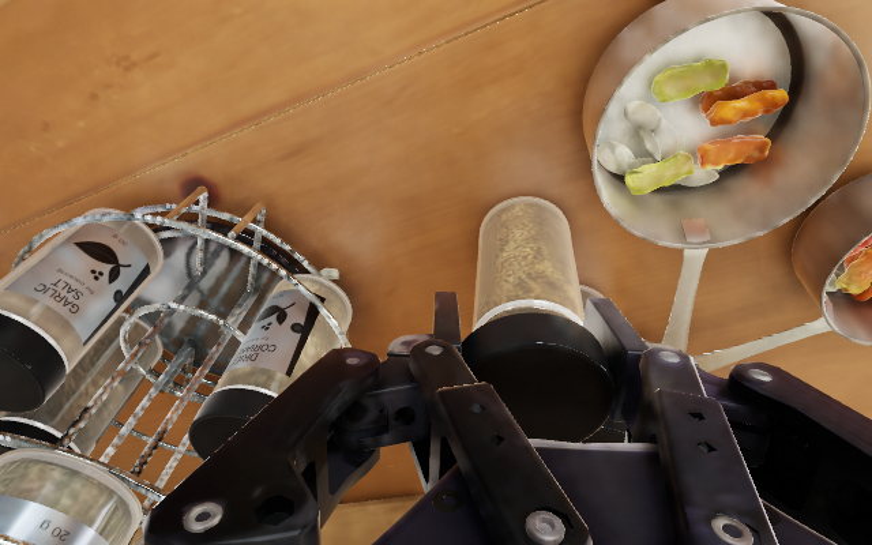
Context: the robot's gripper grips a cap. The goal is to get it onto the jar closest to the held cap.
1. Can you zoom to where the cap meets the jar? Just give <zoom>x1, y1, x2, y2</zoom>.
<zoom>330, 90, 740, 500</zoom>
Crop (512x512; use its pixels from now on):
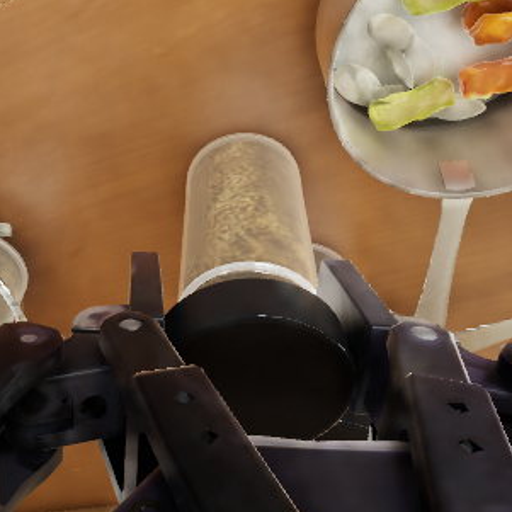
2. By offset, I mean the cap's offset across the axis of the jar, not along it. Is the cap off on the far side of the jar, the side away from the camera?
No
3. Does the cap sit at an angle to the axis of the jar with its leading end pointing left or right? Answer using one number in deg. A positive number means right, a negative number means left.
-4.1
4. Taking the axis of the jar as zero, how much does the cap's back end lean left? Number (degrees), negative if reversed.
-4.1
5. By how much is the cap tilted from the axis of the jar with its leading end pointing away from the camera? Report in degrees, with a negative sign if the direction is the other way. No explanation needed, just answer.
2.3
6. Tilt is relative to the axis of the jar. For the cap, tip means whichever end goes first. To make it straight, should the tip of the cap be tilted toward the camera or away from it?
The tip should be tilted 2.3° toward the camera.
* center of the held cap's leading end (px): [246, 351]
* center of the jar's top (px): [249, 322]
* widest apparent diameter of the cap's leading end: 193 px
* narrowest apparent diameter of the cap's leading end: 136 px
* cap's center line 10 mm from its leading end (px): [251, 384]
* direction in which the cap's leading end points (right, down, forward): [0.04, -0.56, 0.82]
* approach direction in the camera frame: [0.11, -0.60, 0.79]
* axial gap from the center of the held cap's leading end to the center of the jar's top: 3.19 cm
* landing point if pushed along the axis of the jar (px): [242, 263]
